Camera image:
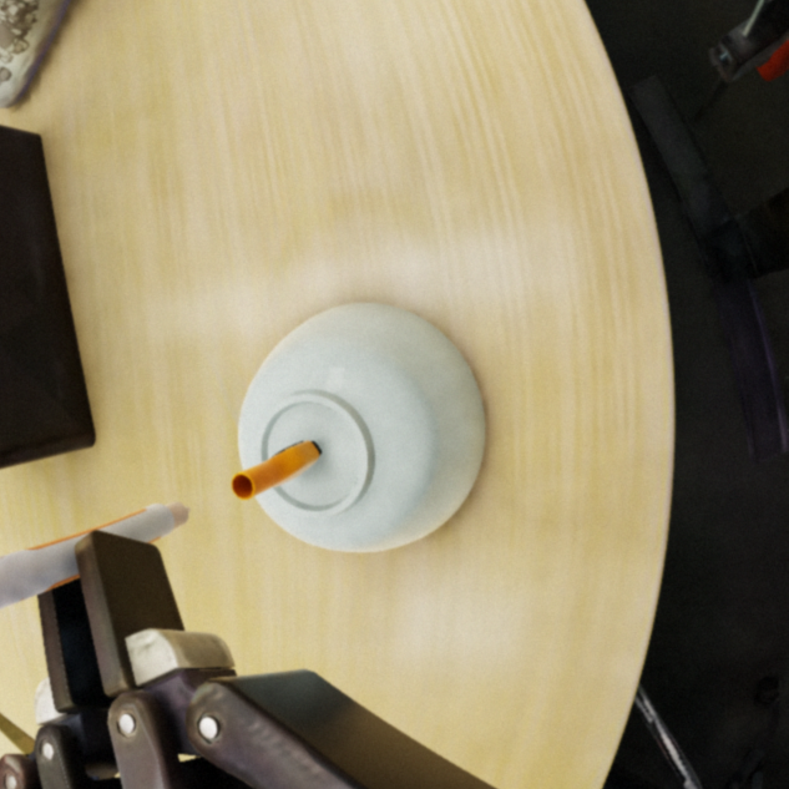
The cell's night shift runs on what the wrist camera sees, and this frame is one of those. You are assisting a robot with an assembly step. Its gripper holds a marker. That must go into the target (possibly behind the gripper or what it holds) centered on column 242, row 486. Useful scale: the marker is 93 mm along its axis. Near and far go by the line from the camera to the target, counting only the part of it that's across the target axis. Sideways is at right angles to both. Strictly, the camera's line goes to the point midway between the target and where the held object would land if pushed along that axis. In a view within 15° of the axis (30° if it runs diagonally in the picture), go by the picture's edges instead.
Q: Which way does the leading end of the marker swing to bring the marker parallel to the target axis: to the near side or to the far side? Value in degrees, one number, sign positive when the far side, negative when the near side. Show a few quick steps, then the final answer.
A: If it were straight, the marker would be seen about 45° from end-on
It's seen about 31° from end-on
Its tail end leans 45 - 31 = 14° to the near side, so its leading end points to the far side
Answer: -14

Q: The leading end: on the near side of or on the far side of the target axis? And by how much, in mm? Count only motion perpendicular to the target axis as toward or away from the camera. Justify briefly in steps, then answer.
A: Leading end at [188, 509], target at [242, 486]
Gap along the axis ≈ 27.4 mm
Pushed straight in, it lands at [237, 487]
Its miss has a component of 4.8 px to the far side
Scale that way ≈ 2.19 px/mm
Offset = 4.8 / 2.19 = 2.2 mm
Answer: Far side, 2.2 mm

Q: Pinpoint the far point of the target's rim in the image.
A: [233, 490]

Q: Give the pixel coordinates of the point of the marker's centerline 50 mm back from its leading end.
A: [92, 550]

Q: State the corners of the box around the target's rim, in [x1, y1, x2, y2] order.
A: [232, 474, 252, 498]

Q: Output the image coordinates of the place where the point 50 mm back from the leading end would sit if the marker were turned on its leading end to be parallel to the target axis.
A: [63, 558]

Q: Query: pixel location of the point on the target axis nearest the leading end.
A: [193, 508]
